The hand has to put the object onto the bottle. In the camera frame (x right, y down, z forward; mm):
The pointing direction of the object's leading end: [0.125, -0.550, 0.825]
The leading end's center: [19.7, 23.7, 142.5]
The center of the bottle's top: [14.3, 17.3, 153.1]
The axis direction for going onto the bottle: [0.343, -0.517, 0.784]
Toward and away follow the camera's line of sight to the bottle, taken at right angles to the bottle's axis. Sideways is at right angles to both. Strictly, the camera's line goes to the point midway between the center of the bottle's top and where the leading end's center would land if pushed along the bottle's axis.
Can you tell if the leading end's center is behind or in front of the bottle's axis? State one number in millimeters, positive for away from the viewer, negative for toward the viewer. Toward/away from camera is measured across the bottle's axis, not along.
-2.5
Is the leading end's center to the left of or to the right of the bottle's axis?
Right
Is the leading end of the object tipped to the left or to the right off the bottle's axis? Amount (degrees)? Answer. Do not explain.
Left, 13°
